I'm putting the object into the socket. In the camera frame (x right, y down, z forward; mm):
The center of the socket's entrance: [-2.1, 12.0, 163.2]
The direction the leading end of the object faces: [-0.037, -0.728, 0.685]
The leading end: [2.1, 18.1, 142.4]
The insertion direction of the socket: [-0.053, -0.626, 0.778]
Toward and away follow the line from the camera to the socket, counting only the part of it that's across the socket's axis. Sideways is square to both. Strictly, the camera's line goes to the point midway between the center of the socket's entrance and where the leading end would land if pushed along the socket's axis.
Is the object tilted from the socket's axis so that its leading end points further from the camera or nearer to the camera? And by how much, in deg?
8° nearer

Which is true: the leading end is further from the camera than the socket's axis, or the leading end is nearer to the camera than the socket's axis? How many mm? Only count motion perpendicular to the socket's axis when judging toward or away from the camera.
8.2 mm nearer

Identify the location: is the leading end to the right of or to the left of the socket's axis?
Right

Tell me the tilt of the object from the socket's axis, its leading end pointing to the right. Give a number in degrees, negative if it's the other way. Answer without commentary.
1
